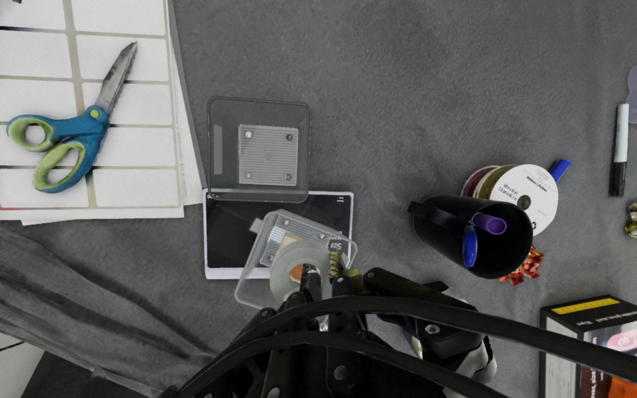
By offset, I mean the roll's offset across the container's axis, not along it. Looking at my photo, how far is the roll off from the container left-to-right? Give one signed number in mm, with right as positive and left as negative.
+6.9 mm
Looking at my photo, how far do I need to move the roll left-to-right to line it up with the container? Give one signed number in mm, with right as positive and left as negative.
-6.9 mm
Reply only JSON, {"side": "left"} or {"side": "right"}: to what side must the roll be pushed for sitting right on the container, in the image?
{"side": "left"}
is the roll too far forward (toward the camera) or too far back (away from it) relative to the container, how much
too far forward, 16.3 mm
